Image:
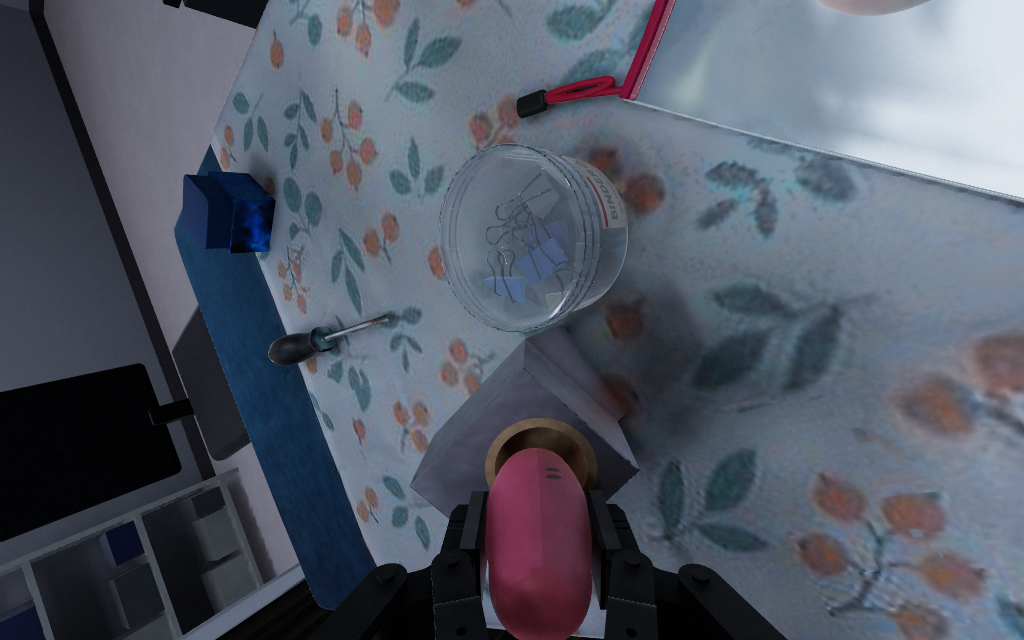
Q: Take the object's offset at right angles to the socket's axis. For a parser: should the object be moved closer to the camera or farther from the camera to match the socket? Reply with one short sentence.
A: It should be moved closer to the camera.
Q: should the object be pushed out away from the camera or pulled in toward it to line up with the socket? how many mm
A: pulled in toward the camera, 4.3 mm
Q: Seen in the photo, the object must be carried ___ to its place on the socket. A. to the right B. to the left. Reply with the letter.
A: A
